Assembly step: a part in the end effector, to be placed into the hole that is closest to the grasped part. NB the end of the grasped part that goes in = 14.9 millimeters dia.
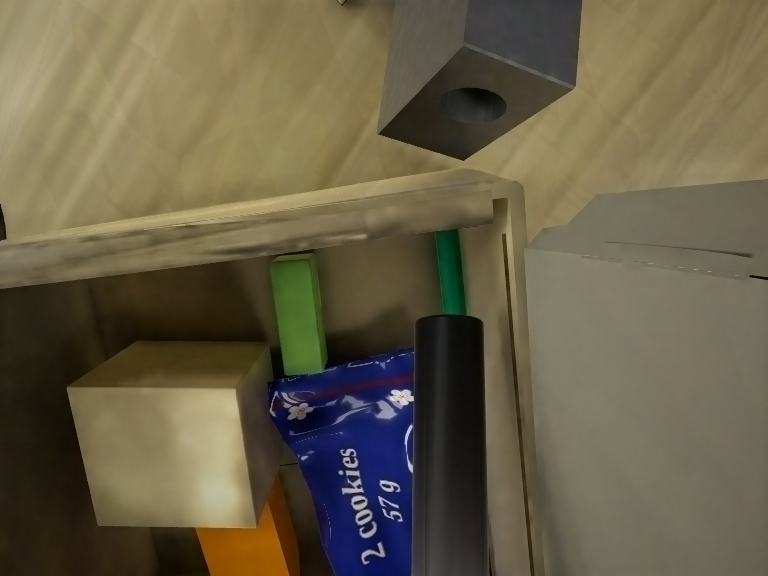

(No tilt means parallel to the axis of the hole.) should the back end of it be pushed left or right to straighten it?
left
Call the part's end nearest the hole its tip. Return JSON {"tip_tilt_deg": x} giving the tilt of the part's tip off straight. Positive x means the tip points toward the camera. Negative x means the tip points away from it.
{"tip_tilt_deg": -4.5}
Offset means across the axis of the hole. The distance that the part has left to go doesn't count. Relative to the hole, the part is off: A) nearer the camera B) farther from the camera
A
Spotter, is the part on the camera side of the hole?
Yes
